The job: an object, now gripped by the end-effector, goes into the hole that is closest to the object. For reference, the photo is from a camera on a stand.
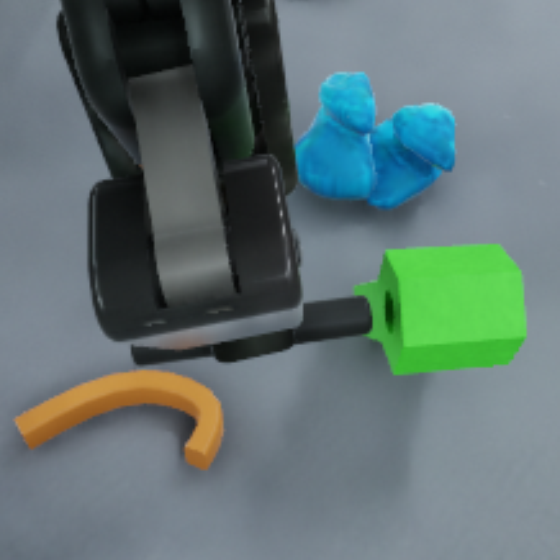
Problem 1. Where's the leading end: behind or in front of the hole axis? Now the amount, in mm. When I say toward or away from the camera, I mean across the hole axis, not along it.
Unclear from this view: probably between 14.0 mm in front and 2.0 mm behind. A closer look or another angle would help.
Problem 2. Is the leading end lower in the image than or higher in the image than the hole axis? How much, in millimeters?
0.1 mm lower
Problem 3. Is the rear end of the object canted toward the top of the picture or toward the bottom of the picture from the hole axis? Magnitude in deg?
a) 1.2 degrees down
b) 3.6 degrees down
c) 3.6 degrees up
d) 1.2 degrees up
b
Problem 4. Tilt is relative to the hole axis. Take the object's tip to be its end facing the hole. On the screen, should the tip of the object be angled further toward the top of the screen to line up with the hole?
No
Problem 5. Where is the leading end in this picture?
(369, 313)
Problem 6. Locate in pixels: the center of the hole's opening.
(389, 312)
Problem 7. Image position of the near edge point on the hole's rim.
(394, 311)
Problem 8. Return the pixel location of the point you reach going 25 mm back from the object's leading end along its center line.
(285, 325)
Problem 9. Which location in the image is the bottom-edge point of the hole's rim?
(390, 335)
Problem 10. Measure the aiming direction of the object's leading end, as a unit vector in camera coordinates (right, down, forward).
[0.97, -0.11, 0.20]
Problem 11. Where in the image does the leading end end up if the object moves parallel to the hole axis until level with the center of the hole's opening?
(392, 312)
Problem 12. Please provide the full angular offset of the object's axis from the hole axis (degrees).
3.6
